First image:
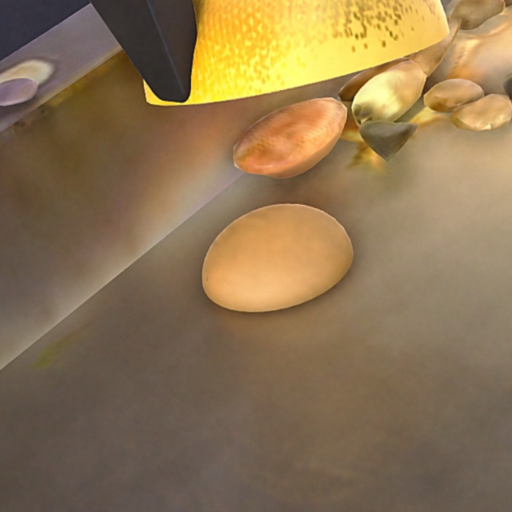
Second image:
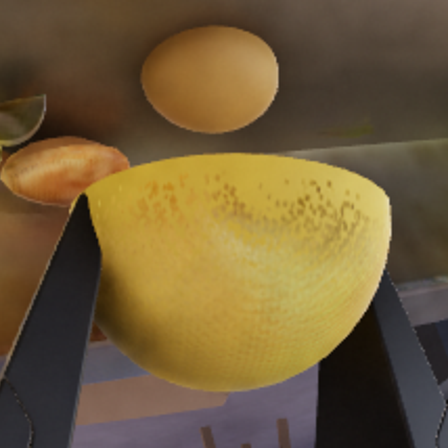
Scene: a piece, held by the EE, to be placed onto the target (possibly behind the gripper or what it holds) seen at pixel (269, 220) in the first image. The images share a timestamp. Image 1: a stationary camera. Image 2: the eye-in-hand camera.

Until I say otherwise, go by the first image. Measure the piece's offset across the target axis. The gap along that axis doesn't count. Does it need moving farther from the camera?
No.
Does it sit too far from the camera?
Yes.
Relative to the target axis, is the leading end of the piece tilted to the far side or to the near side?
Near side
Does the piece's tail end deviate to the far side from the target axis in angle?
Yes
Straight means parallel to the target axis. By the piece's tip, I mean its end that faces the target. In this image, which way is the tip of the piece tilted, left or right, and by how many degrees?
Right, 2.2 degrees
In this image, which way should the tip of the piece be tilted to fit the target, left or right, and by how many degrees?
Left, 2.2 degrees
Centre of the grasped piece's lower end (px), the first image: (287, 68)
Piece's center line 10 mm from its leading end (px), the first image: (276, 15)
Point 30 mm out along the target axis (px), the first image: (246, 91)
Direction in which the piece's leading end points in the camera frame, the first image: [0.25, 0.92, 0.30]
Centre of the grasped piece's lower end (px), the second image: (231, 225)
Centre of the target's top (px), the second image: (223, 112)
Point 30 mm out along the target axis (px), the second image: (260, 225)
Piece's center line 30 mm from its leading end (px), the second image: (225, 390)
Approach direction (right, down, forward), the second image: [-0.18, -0.81, 0.56]
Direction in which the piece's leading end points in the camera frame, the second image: [0.06, -0.93, 0.36]
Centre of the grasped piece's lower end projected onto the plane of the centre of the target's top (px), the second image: (194, 100)
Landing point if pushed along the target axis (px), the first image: (307, 207)
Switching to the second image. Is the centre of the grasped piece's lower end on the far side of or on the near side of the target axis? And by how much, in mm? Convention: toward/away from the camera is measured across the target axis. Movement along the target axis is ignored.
Near side, 6.7 mm
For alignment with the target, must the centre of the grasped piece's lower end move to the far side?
Yes
